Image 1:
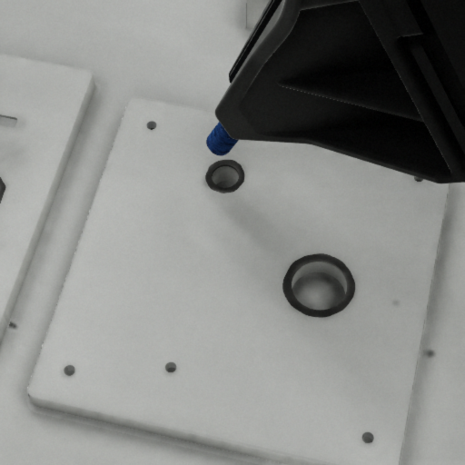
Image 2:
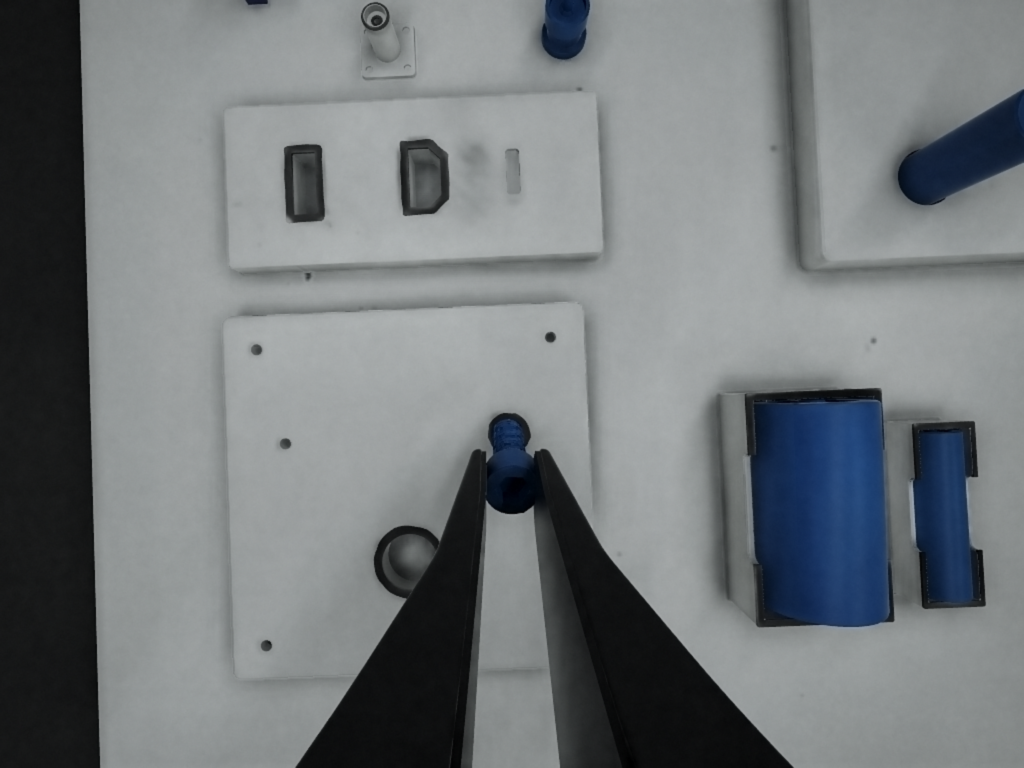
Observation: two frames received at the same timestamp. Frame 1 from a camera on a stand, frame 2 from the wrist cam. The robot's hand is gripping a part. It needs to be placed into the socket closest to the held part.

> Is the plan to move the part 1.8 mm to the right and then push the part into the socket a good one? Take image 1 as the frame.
Not yet. Tilt the part's tail end 21° to the left and 5° away from the viewer, pivoting on its leading end. Then make that move, and guide it straight in.
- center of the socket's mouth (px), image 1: x=225, y=176
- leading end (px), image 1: x=218, y=144
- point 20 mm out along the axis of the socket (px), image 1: x=223, y=142
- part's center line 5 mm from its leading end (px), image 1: x=223, y=137
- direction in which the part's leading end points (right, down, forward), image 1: [-0.35, 0.40, 0.85]
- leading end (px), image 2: x=507, y=432
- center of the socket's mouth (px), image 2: x=509, y=433
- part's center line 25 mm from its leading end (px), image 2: x=509, y=480
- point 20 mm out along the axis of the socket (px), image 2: x=508, y=439
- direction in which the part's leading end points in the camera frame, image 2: [-0.03, -0.35, 0.94]
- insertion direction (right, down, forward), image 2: [0.01, 0.02, 1.00]
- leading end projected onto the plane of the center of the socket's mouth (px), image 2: x=507, y=427
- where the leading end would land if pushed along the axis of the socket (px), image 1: x=219, y=175
